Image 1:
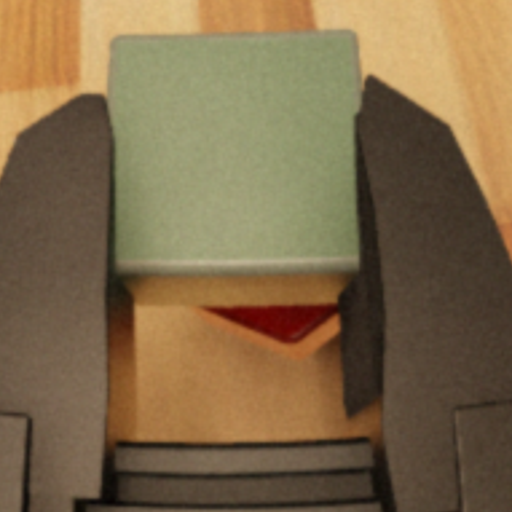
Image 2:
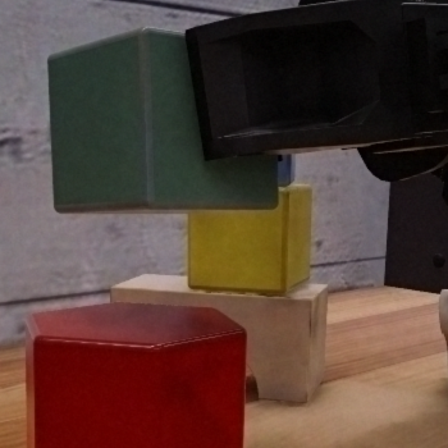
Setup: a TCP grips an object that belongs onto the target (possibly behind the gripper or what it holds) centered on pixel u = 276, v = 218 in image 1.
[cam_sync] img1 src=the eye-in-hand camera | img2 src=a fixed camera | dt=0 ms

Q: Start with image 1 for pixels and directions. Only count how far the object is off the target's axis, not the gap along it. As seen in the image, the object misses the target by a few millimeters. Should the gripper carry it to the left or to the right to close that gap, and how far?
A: To the right, 5.0 mm

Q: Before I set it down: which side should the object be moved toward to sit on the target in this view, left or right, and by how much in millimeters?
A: Right, 5.0 millimeters

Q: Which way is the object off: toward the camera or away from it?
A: Toward the camera, 2.4 mm.

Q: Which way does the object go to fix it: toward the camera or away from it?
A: Away from the camera, 2.4 mm.

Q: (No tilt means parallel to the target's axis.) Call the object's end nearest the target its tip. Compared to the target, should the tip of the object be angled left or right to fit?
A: Right.

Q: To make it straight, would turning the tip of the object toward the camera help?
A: Yes

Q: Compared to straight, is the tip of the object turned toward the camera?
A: No

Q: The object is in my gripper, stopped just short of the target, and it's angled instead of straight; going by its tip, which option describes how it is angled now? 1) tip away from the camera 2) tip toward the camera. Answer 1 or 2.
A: 1
